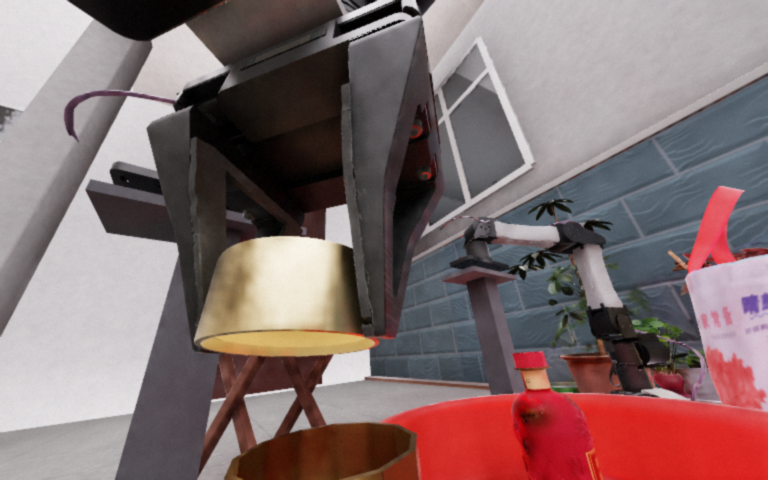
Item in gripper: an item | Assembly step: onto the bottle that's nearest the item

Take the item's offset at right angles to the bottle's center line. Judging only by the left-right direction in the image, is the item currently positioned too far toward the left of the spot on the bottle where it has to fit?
Yes

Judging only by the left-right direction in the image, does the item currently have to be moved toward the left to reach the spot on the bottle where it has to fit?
No

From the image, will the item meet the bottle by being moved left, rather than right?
No

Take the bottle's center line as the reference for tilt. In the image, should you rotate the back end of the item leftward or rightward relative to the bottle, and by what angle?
Leftward, 3°

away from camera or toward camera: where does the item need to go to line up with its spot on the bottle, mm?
toward camera, 5 mm

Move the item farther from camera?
No

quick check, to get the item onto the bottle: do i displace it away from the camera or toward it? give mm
toward the camera, 5 mm

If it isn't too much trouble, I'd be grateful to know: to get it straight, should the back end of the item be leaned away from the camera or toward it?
Toward

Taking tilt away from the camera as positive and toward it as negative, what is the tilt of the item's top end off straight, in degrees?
+6°

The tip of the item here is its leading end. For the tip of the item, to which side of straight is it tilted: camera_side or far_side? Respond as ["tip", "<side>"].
["tip", "camera_side"]
